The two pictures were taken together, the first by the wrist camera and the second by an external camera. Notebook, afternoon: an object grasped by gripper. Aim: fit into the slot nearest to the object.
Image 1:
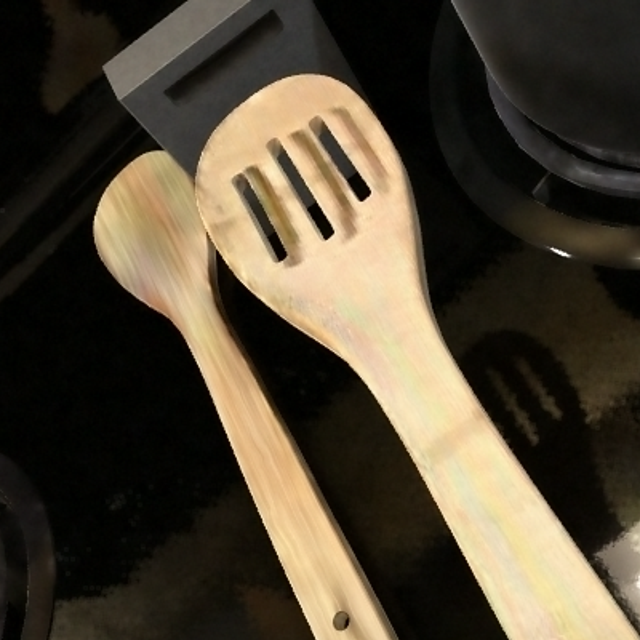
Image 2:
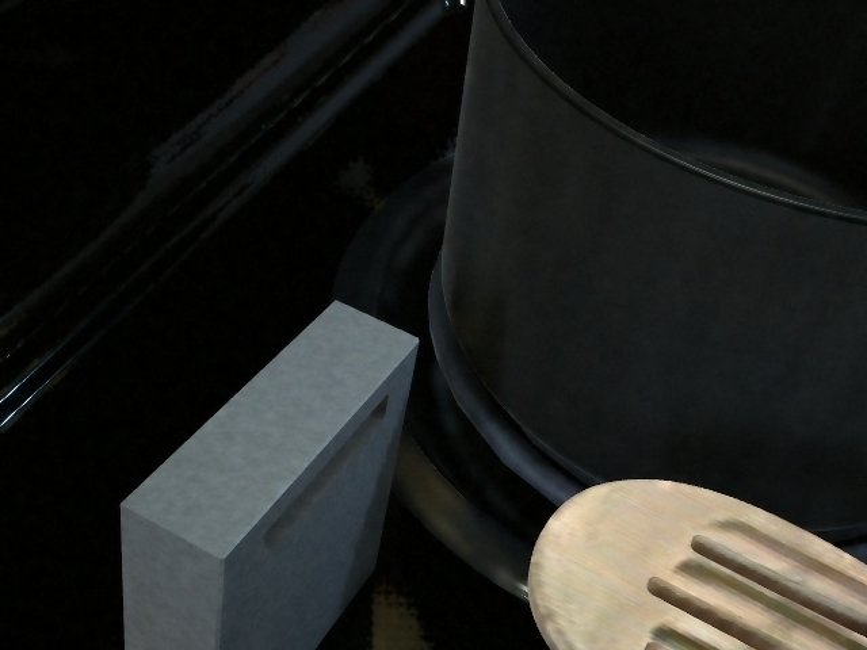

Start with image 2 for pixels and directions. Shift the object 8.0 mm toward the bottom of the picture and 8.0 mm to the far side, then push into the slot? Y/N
Yes. It's already straight, so go ahead.
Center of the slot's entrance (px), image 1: (226,62)
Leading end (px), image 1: (251,105)
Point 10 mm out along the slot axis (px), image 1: (235,77)
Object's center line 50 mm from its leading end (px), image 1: (309,202)
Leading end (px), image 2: (541,534)
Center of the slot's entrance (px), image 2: (329,474)
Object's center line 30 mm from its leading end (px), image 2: (695,610)
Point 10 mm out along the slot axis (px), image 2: (372,496)
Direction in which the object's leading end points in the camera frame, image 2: [-0.88, -0.39, 0.28]
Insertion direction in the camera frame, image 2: [-0.88, -0.40, 0.27]
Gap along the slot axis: 44.1 mm
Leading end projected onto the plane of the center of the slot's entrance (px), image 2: (336,432)
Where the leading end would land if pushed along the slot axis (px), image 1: (207,32)

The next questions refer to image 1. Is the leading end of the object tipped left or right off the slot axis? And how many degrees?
Right, 0.2 degrees
